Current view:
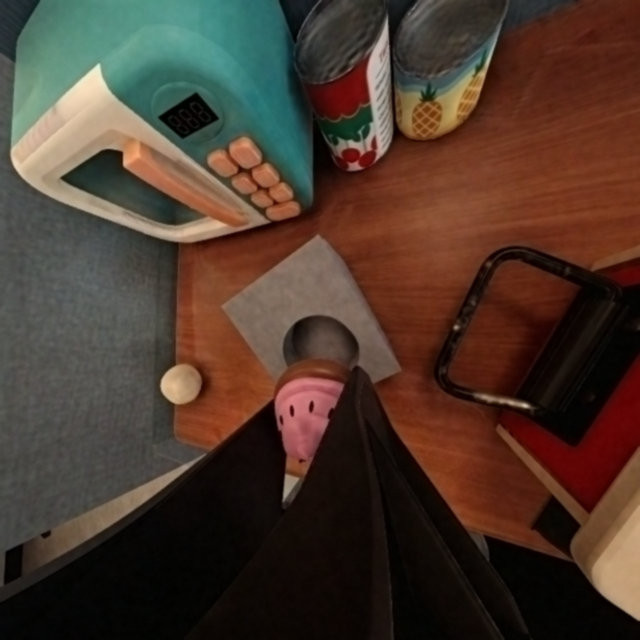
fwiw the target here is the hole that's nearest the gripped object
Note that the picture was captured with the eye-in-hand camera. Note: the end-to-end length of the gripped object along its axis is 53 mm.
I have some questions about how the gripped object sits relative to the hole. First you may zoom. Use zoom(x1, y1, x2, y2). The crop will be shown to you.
zoom(240, 260, 470, 490)
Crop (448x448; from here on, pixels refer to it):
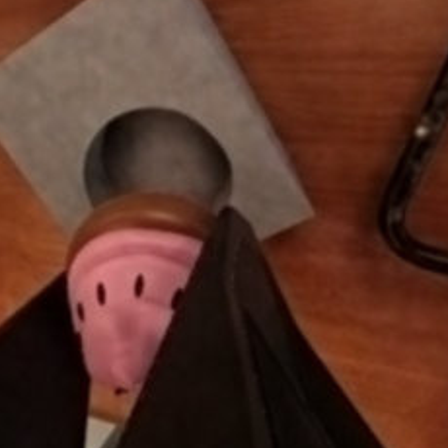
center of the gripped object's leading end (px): [171, 222]
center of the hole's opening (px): [155, 181]
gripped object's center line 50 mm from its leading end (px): [136, 370]
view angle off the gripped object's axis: 39 degrees
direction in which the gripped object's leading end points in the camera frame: [0.18, -0.39, 0.90]
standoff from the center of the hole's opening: 13 mm
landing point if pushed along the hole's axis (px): [175, 203]
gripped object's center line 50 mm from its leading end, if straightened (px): [141, 344]
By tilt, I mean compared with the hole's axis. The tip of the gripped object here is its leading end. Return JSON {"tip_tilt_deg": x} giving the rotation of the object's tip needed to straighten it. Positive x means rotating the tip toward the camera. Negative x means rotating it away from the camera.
{"tip_tilt_deg": -9}
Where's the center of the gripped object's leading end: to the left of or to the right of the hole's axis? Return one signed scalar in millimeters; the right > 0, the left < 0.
9
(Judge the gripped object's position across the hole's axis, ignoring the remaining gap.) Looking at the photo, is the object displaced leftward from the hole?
No
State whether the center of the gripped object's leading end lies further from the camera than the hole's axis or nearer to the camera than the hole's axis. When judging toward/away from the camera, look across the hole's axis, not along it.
further
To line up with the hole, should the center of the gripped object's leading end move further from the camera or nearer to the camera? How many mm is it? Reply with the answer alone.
nearer, 6 mm
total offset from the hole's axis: 11 mm
